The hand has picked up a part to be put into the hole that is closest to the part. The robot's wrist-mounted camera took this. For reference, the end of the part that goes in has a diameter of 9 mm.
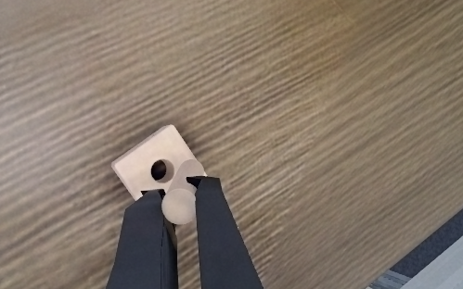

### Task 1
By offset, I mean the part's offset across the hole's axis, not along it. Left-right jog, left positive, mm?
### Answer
3.5 mm
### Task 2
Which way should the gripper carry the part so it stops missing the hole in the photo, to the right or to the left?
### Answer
It should carry it to the left.
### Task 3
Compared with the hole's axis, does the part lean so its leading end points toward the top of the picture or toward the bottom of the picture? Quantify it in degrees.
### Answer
6° up
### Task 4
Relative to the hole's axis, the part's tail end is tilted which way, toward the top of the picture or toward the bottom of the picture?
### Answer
Down
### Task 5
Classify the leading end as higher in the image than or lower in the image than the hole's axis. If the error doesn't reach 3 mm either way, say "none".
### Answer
none
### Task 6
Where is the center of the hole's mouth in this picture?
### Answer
[162, 171]
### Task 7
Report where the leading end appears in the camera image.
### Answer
[191, 171]
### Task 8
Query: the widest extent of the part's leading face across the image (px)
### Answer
25
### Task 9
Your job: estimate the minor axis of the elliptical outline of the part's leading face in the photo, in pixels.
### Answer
25
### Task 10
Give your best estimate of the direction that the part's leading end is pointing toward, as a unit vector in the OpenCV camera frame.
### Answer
[0.02, -0.03, 1.00]
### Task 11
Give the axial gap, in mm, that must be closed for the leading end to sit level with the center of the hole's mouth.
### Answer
Unclear when looking along the axis: probably 17 to 37 mm. A look from the side would help.
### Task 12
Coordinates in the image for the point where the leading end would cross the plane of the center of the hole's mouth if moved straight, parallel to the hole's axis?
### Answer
[171, 168]
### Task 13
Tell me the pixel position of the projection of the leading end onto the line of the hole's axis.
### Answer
[181, 175]
